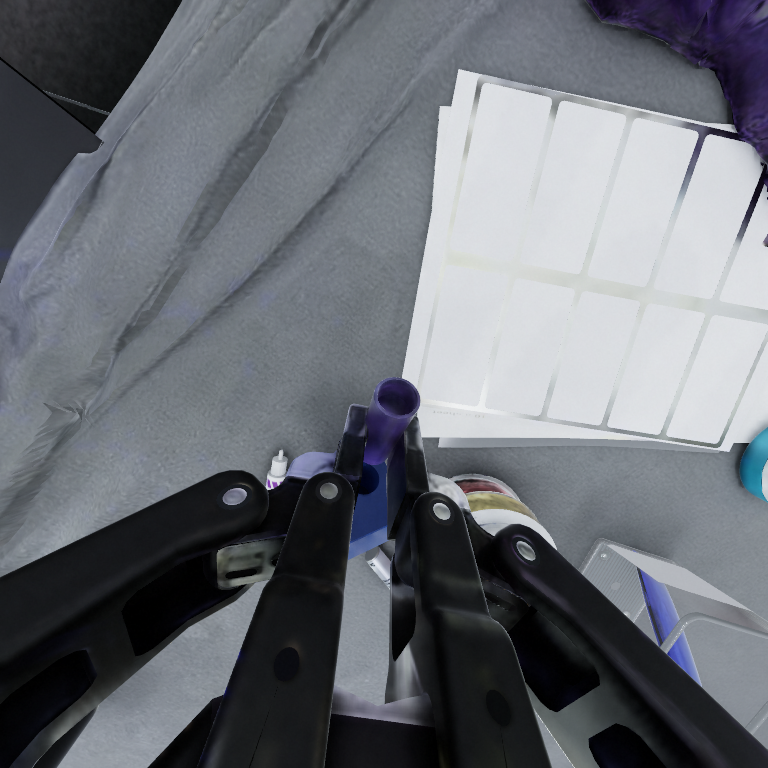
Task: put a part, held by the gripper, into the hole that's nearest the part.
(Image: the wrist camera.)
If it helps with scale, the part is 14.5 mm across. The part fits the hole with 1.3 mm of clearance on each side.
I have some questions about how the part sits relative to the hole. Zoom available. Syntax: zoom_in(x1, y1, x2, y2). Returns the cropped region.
zoom_in(250, 320, 480, 550)
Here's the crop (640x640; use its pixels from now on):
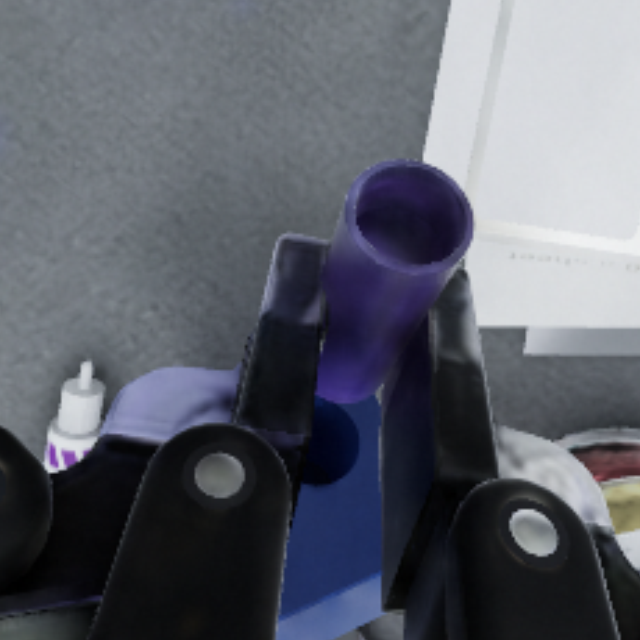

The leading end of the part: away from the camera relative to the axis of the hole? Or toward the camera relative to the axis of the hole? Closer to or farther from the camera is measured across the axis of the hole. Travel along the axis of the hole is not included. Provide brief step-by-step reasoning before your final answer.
Leading end at [342, 357], hole at [315, 440]
Gap along the axis ≈ 33.1 mm
Pushed straight in, it lands at [311, 450]
Its miss has a component of 10.7 px toward the camera
Scale that way ≈ 5.16 px/mm
Offset = 10.7 / 5.16 = 2.1 mm
So: Toward

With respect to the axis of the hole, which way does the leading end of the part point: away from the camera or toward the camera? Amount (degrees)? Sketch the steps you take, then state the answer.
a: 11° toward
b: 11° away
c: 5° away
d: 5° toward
Leading end at [342, 357]
30 mm back along its center line: [381, 274]
If it were straight, that would be at [384, 233]
The difference has a component of 36.0 px toward the camera
At about 6.19 px/mm, that's 36.0 / 6.19 = 5.8 mm
Its back end leans asin(5.8 / 30) = 11° that way, so its leading end points away from the camera
So: b
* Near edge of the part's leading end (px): [327, 401]
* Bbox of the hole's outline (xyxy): [269, 398, 359, 485]
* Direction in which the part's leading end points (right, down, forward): [-0.19, 0.53, 0.83]
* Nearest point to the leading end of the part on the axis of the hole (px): [347, 346]
